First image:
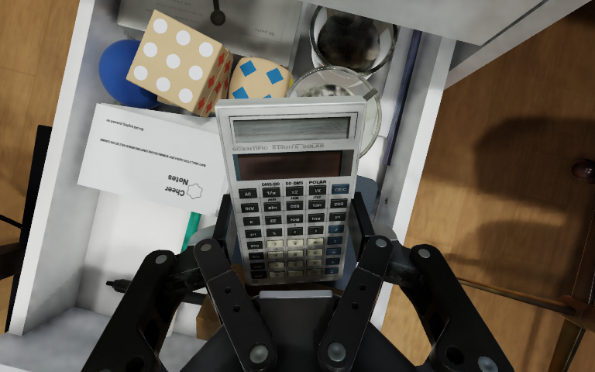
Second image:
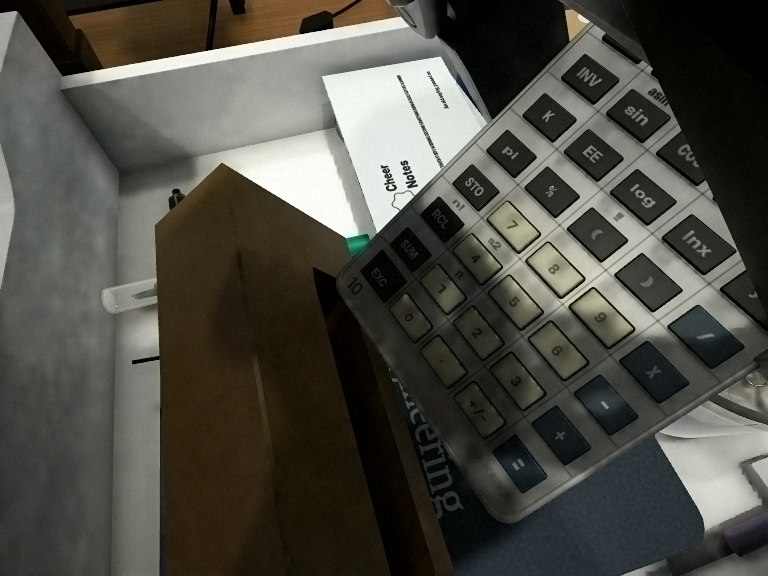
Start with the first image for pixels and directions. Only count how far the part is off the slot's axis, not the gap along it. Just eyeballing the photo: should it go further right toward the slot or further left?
It should go further right.

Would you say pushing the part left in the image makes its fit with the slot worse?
Yes

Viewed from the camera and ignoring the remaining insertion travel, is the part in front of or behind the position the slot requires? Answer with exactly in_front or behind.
behind

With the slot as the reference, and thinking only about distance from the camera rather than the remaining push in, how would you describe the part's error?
Further from the camera than the target

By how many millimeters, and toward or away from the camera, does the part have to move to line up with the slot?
11 mm toward the camera.

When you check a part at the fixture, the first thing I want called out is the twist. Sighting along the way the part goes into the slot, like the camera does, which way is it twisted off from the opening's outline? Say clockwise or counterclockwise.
counterclockwise

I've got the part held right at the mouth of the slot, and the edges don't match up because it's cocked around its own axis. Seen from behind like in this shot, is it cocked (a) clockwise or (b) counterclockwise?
b

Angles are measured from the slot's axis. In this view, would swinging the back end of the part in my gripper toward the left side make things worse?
Yes

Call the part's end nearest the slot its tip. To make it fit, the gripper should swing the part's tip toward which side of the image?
Left
